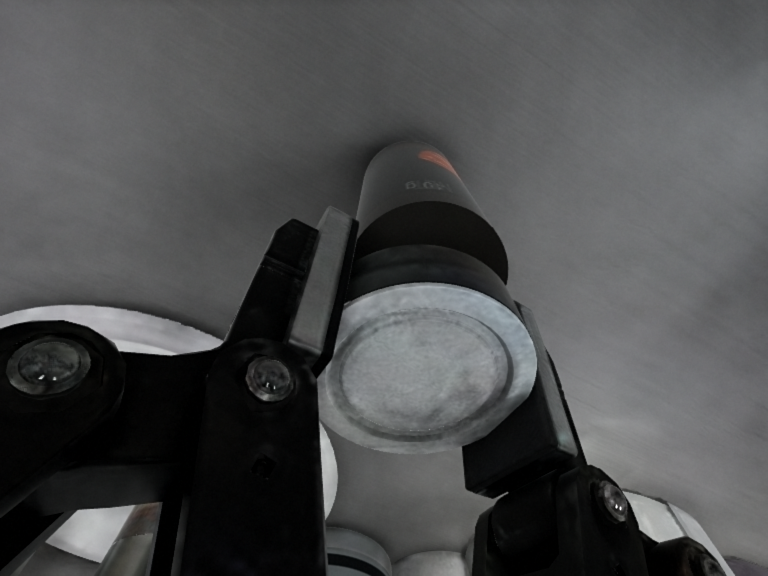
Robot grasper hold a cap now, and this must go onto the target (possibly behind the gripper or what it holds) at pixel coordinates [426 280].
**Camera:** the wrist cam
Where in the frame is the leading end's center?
[413, 334]

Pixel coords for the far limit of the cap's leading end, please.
[424, 402]

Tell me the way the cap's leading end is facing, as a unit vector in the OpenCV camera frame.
[-0.01, -0.55, 0.84]

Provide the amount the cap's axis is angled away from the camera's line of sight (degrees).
40

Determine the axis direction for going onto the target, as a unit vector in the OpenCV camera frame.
[0.00, -0.47, 0.88]

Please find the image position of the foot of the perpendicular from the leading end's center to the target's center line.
[436, 333]

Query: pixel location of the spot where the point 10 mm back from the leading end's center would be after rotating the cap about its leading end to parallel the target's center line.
[416, 367]

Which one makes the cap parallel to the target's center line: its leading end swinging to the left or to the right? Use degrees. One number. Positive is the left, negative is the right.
0

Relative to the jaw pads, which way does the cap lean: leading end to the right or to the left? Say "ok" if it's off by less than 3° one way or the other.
ok

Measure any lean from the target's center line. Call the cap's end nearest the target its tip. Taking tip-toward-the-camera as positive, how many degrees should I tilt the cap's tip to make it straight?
-5 degrees

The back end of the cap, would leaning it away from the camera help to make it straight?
No
